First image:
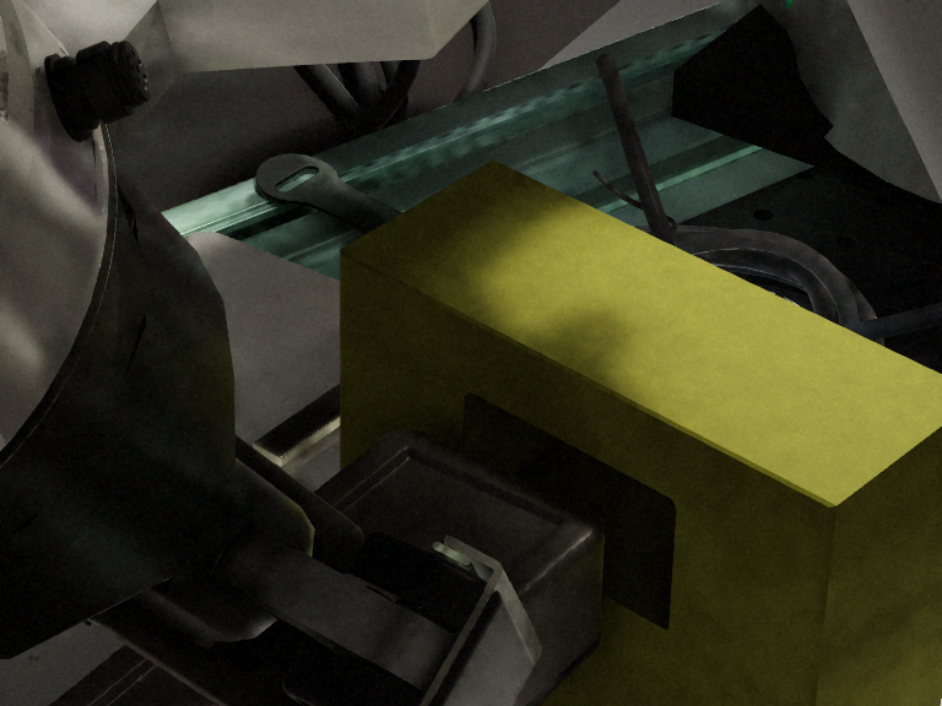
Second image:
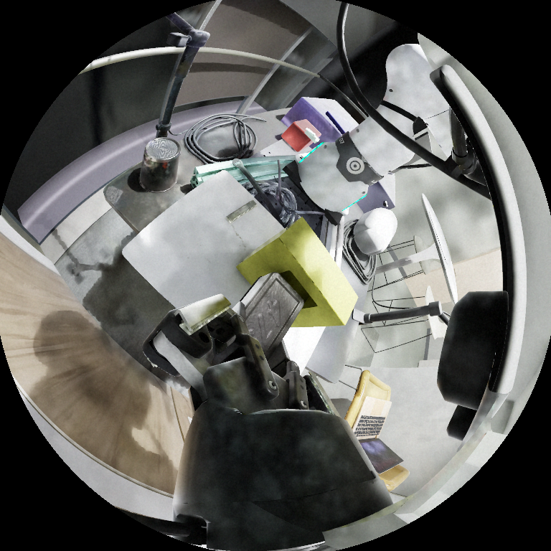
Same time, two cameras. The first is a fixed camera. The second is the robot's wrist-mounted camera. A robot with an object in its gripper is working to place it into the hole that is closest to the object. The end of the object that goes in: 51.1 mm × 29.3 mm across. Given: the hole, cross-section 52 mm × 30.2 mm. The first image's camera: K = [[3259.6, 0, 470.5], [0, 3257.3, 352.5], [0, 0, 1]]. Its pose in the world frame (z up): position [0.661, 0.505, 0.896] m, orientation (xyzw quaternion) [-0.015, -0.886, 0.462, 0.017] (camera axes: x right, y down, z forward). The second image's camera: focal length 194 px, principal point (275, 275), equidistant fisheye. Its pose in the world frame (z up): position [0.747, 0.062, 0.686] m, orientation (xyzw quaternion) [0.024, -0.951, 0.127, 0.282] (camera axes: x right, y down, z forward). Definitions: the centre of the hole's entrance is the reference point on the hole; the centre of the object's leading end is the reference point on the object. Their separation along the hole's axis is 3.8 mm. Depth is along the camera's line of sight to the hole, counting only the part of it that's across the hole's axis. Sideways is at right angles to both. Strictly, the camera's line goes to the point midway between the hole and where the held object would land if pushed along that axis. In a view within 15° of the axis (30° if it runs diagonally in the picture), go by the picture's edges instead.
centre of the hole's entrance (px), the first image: (563, 508)
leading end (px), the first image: (506, 523)
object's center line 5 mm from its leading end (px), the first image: (491, 536)
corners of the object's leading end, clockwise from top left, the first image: (411, 419), (607, 508), (602, 627), (412, 537)
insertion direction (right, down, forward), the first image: [0.66, -0.42, 0.62]
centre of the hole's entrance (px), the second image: (295, 290)
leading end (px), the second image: (283, 287)
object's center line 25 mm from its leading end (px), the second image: (271, 304)
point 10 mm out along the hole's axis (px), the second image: (290, 297)
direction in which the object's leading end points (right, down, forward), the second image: [0.52, -0.69, 0.51]
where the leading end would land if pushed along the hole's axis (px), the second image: (285, 284)
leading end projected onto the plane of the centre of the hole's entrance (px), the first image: (519, 514)
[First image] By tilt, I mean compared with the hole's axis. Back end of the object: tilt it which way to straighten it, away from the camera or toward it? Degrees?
Away from the camera, 2°
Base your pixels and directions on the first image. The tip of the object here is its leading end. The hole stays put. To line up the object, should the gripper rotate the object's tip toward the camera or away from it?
Rotate the tip 2° toward the camera.
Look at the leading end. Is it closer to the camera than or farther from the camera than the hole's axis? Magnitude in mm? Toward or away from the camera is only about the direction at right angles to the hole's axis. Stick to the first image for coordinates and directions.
12.0 mm farther
